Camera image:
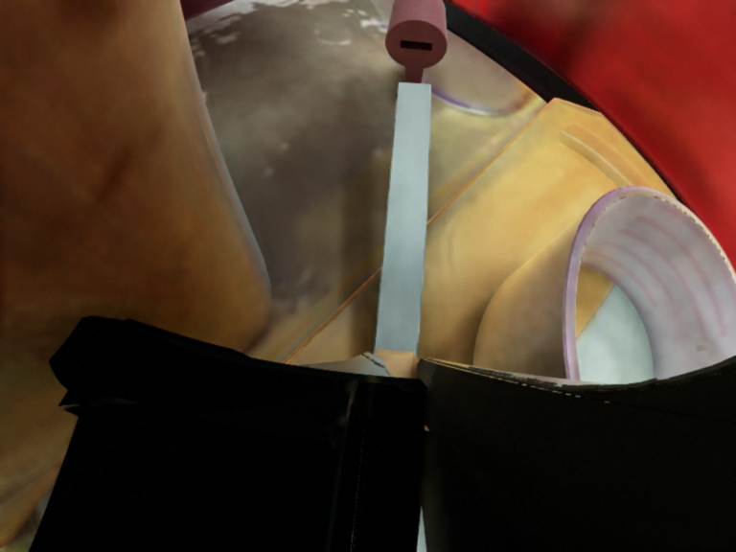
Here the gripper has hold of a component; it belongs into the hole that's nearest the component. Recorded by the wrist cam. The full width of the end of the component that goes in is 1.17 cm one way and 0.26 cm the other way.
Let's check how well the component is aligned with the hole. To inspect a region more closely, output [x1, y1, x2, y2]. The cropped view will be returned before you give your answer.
[340, 0, 540, 200]
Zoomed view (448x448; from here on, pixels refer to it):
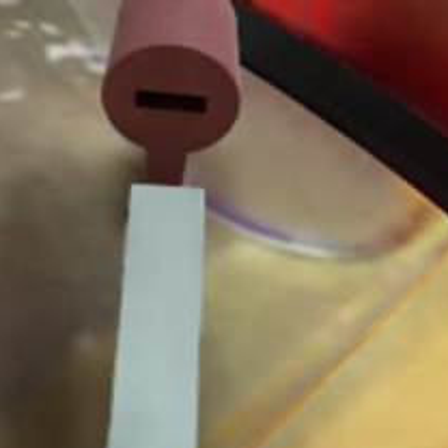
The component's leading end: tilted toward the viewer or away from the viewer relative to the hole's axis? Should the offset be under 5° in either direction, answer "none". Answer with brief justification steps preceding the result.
Leading end at (166,189)
30 mm back along its center line: (157,345)
If it were straight, that would be at (155,323)
The difference has a component of 23.4 px away from the viewer
At about 4.83 px/mm, that's 23.4 / 4.83 = 4.8 mm
Its back end leans asin(4.8 / 30) = 9° that way, so its leading end points toward the viewer
Answer: Toward
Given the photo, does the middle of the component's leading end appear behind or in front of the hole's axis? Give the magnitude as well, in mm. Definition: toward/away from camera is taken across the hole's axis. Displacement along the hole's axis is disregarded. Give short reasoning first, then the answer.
Leading end at (166,189), hole at (170,101)
Gap along the axis ≈ 24.6 mm
Pushed straight in, it lands at (172,111)
Its miss has a component of 9.6 px away from the viewer
Scale that way ≈ 4.5 px/mm
Offset = 9.6 / 4.5 = 2.1 mm
Answer: 2.1 mm behind
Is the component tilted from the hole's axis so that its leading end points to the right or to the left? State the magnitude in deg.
1° left
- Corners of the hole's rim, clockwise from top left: (134,90), (208,97), (206,114), (133,107)
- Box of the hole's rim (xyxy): [133, 90, 208, 114]
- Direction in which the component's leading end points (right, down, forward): [0.10, -0.97, 0.20]
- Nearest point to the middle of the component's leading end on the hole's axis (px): (164,179)
